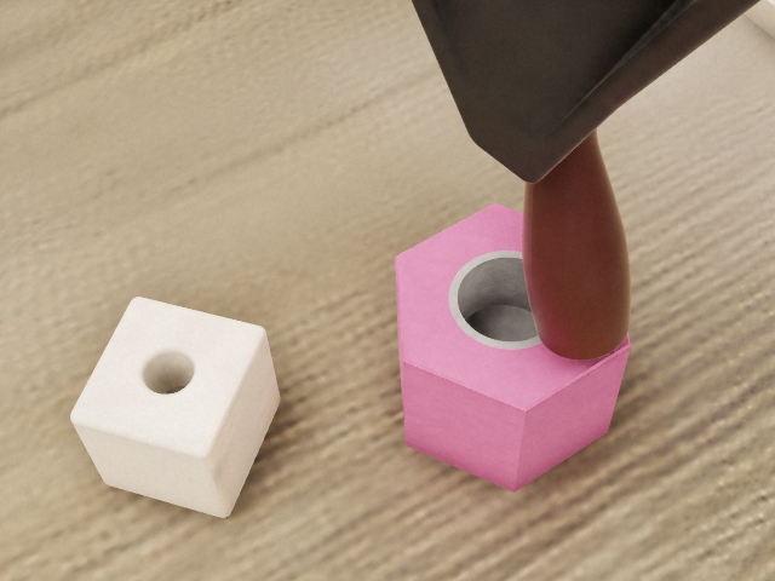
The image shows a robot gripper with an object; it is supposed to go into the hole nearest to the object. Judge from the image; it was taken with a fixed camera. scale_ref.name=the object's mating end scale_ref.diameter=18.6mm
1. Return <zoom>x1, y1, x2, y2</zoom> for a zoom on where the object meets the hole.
<zoom>305, 60, 775, 530</zoom>
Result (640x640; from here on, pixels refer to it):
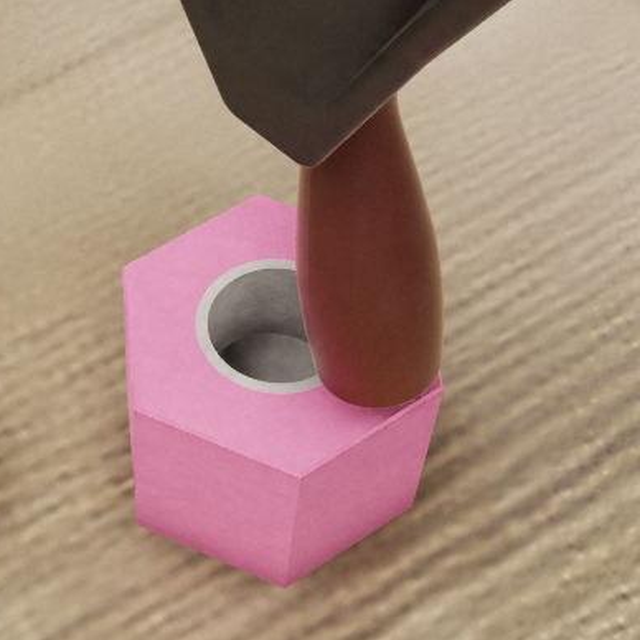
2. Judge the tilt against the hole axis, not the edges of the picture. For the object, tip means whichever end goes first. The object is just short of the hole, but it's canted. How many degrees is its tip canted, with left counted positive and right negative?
-10°
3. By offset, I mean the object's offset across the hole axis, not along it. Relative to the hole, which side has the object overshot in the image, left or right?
Right
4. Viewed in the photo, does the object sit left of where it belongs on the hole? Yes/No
No
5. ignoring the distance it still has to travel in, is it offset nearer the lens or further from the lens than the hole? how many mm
nearer the lens, 4.8 mm
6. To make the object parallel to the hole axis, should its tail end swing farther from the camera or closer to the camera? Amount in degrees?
3 deg closer
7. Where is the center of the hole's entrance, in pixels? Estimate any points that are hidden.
(277,324)
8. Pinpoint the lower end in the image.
(377,361)
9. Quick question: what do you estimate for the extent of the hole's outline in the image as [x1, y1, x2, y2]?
[207, 268, 348, 382]
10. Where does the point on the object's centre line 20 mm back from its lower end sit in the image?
(369,264)
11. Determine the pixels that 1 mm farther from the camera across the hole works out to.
5.7
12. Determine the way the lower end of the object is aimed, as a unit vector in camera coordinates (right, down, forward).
[0.18, 0.65, 0.74]
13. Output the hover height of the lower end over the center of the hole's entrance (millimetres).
1.5
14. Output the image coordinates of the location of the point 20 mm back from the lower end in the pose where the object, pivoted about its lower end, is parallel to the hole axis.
(395,273)
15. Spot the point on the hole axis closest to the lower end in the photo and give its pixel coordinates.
(278,318)
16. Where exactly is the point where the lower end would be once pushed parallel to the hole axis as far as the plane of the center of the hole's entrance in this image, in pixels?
(376,367)
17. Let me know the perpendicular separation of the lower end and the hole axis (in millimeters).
15.2
